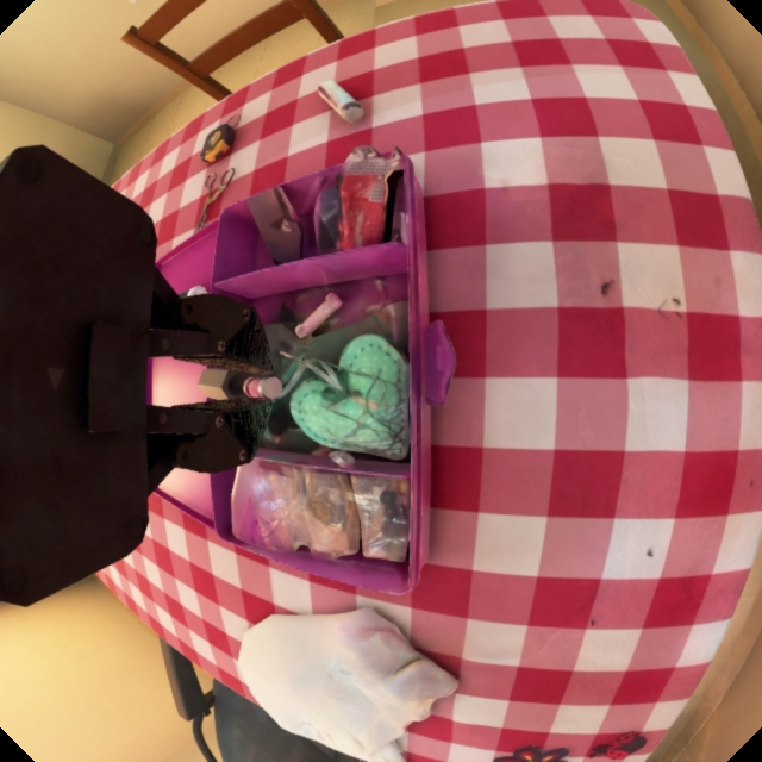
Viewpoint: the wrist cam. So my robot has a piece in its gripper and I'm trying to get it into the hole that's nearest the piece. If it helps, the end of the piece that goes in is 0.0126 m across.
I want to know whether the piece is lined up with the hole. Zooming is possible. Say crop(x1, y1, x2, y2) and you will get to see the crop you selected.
crop(210, 340, 330, 460)
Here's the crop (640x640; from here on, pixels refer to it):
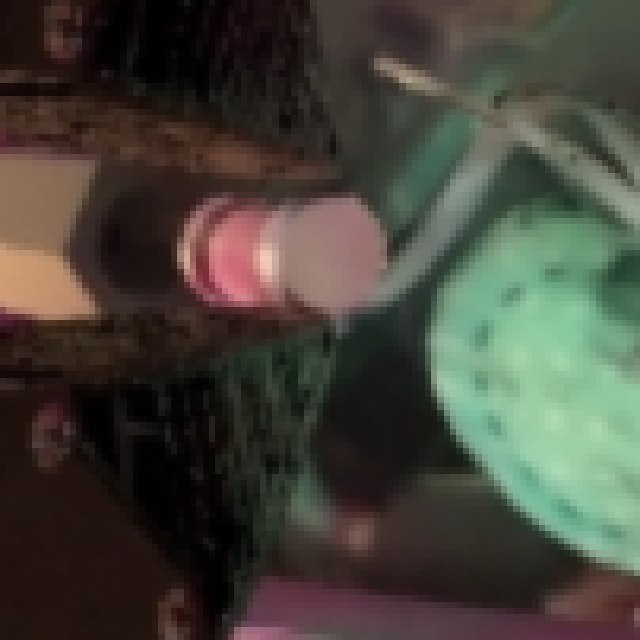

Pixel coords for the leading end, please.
(228,250)

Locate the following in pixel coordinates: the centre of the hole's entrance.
(147,242)

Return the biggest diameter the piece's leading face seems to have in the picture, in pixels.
109 px

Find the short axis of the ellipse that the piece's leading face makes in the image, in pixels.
101 px

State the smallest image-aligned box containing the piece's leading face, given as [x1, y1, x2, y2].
[178, 196, 278, 304]

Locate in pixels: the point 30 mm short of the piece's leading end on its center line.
(305,266)

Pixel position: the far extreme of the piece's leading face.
(278,257)

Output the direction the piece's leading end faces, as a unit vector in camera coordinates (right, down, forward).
[-0.59, -0.04, 0.81]

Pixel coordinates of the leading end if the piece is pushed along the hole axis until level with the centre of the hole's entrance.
(159,240)

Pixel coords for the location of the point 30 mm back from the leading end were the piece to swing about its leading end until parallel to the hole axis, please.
(374,269)

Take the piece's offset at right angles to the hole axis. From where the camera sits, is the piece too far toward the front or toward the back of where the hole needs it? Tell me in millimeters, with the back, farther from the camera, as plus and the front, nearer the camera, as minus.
+1.8 mm

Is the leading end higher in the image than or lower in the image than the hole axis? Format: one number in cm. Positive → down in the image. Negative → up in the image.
-0.04

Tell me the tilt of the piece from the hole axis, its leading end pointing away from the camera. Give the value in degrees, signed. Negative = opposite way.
+16

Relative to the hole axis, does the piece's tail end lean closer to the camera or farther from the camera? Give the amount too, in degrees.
closer, 16°
